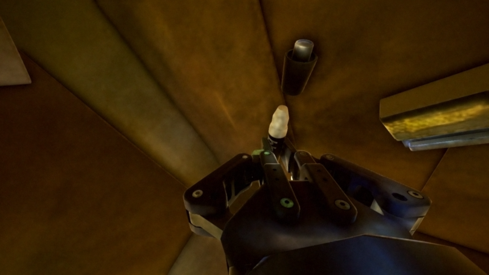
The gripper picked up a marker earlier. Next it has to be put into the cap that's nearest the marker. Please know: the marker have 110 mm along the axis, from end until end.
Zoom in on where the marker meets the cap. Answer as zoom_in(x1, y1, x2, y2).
zoom_in(250, 50, 350, 150)
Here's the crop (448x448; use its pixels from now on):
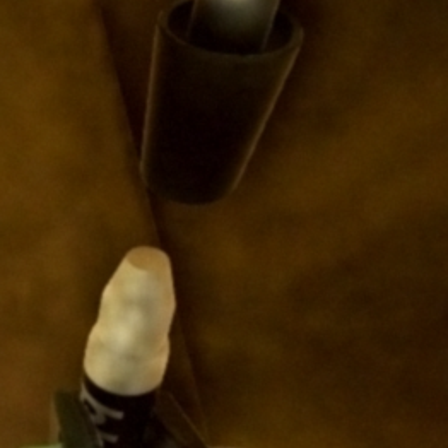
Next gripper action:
Tilt the marker's back end 6.5° away from the camera, pivoting on its leading end. Shift the marker 3.0 mm right and 3.2 mm toward the camera. Then push it straight in.
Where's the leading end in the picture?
(147, 258)
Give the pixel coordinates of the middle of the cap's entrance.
(188, 174)
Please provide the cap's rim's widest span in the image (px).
94 px
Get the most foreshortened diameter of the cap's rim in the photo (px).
54 px
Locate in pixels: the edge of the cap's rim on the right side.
(235, 183)
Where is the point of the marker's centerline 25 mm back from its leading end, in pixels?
(126, 355)
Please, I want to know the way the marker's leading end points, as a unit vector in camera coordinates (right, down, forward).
[0.01, -0.69, -0.72]
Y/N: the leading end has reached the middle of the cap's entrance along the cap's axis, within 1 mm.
No
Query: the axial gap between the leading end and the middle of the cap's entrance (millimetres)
21.4 mm
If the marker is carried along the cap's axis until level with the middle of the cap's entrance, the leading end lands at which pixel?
(172, 159)
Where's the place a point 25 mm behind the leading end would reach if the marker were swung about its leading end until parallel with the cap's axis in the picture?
(126, 345)
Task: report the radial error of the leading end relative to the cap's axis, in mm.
4.4 mm
